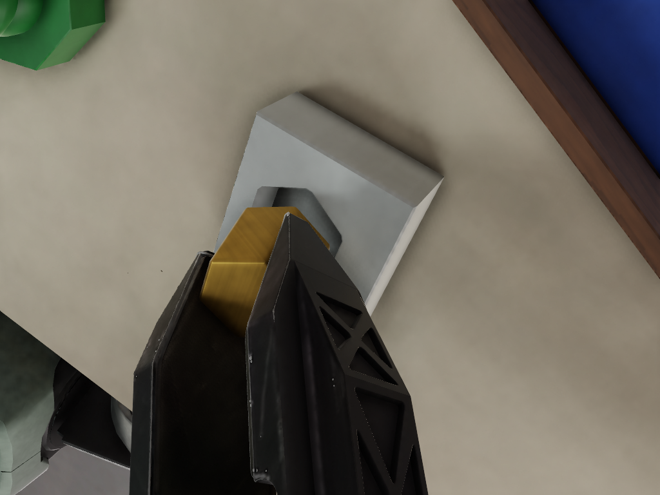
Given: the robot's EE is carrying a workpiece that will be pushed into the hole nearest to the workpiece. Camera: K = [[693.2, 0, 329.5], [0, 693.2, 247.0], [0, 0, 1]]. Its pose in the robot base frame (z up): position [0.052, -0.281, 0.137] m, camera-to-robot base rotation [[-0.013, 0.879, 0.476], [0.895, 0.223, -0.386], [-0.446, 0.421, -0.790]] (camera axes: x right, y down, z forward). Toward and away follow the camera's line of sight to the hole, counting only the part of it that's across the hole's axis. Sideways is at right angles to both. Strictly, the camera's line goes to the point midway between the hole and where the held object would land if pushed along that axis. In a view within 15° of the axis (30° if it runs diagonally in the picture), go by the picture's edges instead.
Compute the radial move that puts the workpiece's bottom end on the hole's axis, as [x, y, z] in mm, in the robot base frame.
[-0.3, -0.2, 0.0]

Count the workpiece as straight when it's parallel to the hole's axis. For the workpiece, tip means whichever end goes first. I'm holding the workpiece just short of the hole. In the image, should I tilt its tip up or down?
Down
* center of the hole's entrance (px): (291,233)
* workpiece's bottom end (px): (281,244)
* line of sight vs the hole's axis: 39°
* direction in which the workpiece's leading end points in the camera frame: [0.26, -0.57, 0.78]
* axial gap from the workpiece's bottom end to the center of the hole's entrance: 4.8 mm
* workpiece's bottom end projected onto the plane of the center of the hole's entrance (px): (292,235)
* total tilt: 14°
